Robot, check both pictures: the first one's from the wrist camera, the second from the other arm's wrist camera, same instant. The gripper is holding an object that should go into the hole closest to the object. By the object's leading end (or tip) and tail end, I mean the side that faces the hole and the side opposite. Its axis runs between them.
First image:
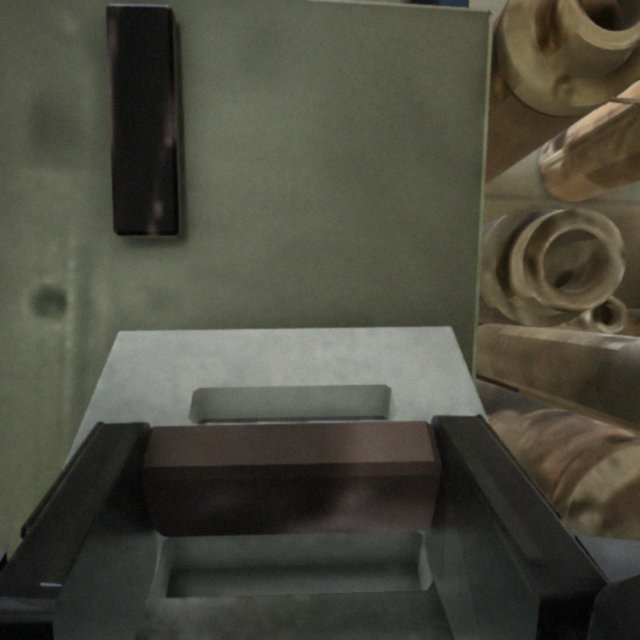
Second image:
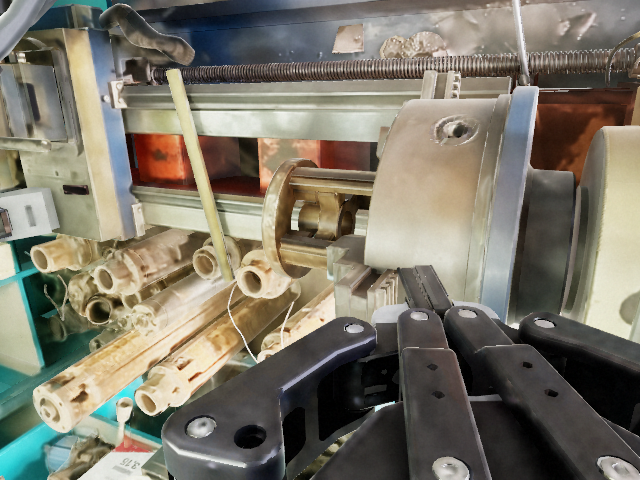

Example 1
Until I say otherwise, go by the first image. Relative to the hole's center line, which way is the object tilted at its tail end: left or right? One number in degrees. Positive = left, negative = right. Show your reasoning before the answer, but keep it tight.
Leading end at (295, 510)
10 mm back along its center line: (294, 464)
If it were straight, that would be at (295, 459)
The difference has a component of 0.5 px left
At about 7.62 px/mm, that's 0.5 / 7.62 = 0.1 mm
Its tail end leans asin(0.1 / 10) = 1° that way, so its leading end points right
Final answer: 1
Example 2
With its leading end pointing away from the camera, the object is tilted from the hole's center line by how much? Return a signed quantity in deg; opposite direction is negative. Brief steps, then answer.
Leading end at (295, 510)
10 mm back along its center line: (294, 464)
If it were straight, that would be at (295, 459)
The difference has a component of 4.9 px toward the camera
At about 5.58 px/mm, that's 4.9 / 5.58 = 0.9 mm
Its tail end leans asin(0.9 / 10) = 5° that way, so its leading end points away from the camera
Final answer: 5
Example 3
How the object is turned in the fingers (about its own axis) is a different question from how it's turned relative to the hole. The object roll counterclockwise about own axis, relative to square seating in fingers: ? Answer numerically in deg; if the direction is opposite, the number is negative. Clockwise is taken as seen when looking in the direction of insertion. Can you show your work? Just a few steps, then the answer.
Across its leading end, its midline runs from (159, 514) to (430, 507)
Square in the fingers, that would run from (159, 515) to (430, 506)
So it's rolled about 0°
Final answer: 0
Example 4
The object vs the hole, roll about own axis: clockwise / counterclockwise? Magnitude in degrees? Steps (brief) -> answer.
Across its leading end, its midline runs from (159, 514) to (430, 507)
Matched to the hole, that would run from (159, 514) to (430, 506)
So it's rolled about 0°
Final answer: 0°
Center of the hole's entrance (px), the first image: (294, 561)
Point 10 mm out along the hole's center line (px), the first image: (293, 516)
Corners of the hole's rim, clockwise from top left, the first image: (164, 535), (421, 528), (435, 589), (151, 598)
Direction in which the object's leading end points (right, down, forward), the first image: [-0.01, 0.79, 0.62]
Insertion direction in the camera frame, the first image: [-0.01, 0.84, 0.54]
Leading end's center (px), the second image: (6, 221)
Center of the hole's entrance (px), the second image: (6, 219)
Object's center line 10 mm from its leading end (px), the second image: (6, 222)
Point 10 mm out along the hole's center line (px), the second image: (6, 221)
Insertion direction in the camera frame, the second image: [-0.54, -0.22, 0.81]
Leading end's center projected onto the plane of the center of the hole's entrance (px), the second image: (6, 220)
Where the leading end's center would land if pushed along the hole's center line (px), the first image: (296, 558)
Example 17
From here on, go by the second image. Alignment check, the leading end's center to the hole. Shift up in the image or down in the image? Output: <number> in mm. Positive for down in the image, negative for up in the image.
-0.3
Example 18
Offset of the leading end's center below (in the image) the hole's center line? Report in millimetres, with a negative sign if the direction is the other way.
0.3
